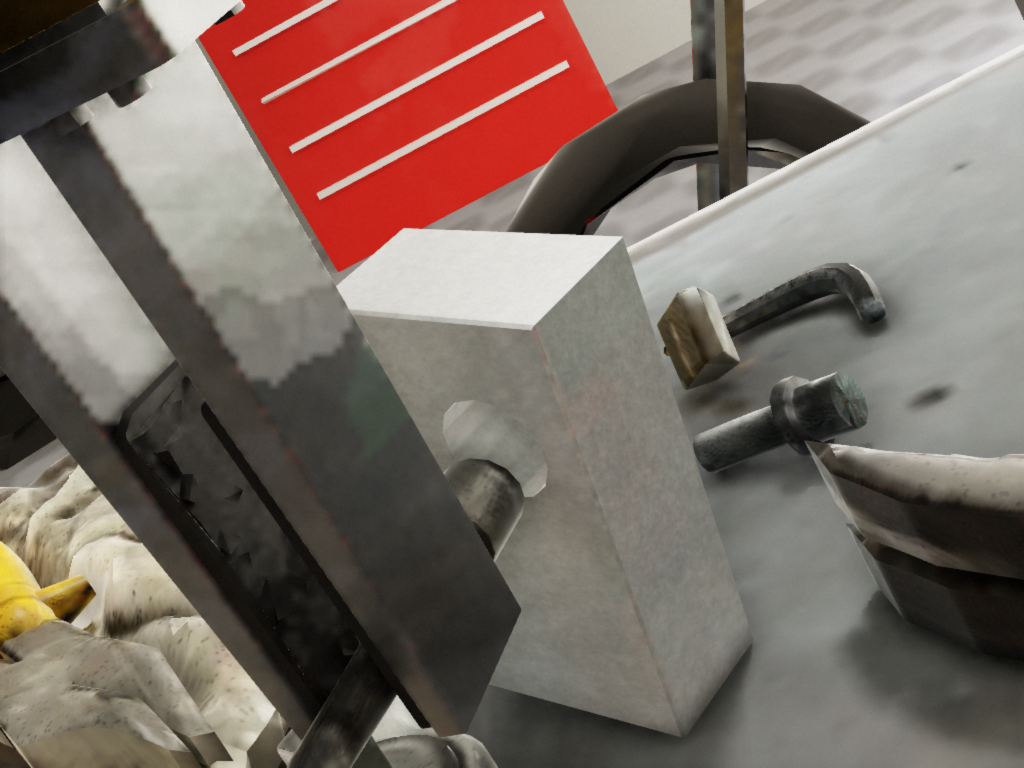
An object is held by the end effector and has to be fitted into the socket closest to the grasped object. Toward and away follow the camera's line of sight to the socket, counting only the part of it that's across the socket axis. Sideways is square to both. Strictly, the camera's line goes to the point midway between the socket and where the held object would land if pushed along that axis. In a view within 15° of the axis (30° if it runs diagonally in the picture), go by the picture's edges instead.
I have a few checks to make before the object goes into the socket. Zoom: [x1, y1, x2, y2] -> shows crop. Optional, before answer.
[410, 350, 660, 600]
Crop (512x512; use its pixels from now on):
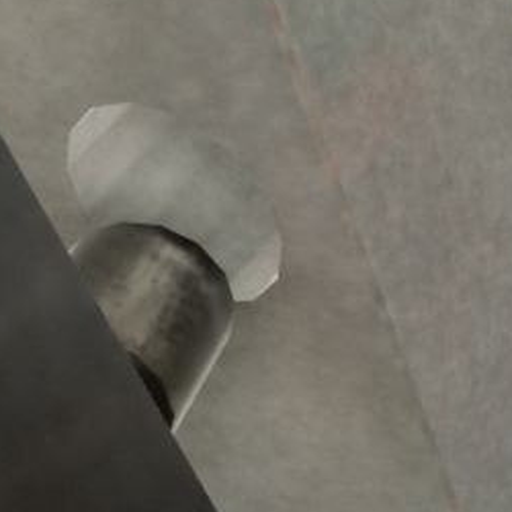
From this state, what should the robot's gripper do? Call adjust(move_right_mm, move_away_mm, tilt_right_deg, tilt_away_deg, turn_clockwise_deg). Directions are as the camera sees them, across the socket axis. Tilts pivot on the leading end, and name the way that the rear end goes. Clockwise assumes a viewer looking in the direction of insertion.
adjust(-3.1, -3.2, -8, 18, 0)
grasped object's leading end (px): (146, 294)
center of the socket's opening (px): (172, 204)
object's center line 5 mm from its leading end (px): (123, 333)
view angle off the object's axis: 40 degrees
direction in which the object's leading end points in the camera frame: [0.31, -0.50, 0.81]
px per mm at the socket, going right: 13.8
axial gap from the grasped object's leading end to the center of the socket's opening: 5 mm
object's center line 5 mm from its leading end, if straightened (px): (106, 338)
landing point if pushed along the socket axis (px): (187, 251)
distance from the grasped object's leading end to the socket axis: 4 mm
